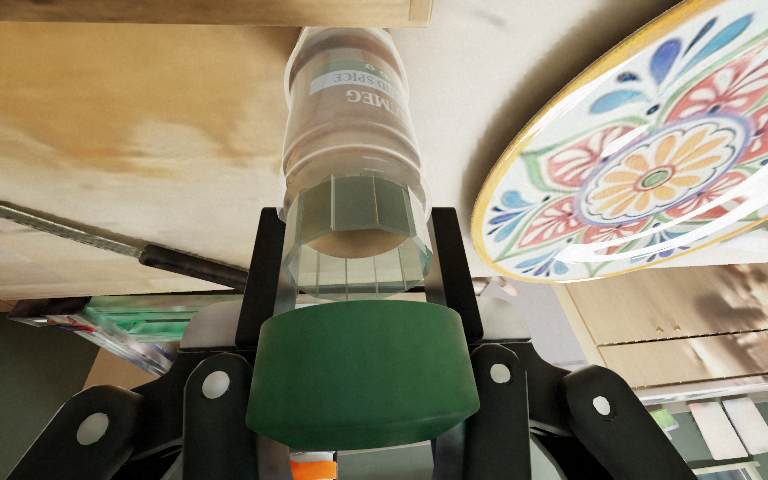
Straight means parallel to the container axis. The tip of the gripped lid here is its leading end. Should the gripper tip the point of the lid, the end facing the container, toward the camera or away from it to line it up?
Away from it
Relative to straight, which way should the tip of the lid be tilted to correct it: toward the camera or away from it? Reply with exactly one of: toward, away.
away
